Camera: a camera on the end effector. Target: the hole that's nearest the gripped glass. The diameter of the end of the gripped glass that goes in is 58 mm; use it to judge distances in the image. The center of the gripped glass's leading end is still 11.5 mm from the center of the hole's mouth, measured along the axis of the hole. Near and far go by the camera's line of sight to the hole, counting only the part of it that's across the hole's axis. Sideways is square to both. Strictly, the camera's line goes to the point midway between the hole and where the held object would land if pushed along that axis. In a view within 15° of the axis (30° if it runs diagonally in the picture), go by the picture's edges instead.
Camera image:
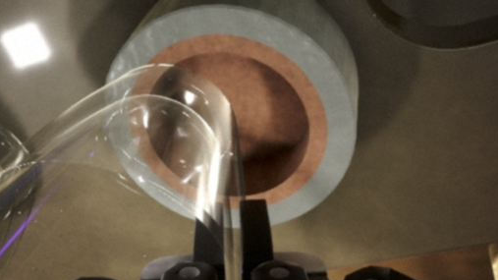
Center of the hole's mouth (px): (226, 129)
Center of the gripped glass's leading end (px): (170, 123)
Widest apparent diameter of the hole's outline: 167 px
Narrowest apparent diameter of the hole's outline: 140 px
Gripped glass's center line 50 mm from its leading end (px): (127, 217)
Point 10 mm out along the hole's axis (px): (220, 144)
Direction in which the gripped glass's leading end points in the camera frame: [0.17, -0.60, 0.78]
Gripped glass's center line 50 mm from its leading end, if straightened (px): (126, 212)
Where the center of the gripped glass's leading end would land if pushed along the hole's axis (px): (178, 107)

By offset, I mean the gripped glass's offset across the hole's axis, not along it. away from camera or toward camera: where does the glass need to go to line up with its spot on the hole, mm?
away from camera, 0.7 mm

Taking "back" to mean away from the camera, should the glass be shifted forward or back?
back

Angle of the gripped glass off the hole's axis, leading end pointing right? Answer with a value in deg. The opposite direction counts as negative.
-1

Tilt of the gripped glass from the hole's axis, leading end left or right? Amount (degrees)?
Left, 1 degree

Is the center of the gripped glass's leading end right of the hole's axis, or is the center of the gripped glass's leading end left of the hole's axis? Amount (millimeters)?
Left, 18.6 mm

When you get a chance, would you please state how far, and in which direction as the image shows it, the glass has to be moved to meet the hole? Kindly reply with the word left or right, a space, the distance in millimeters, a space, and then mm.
right 18.6 mm

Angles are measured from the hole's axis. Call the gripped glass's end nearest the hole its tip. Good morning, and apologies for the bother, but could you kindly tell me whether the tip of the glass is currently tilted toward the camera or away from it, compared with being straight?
Toward

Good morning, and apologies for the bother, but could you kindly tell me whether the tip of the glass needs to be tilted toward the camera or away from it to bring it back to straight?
Away
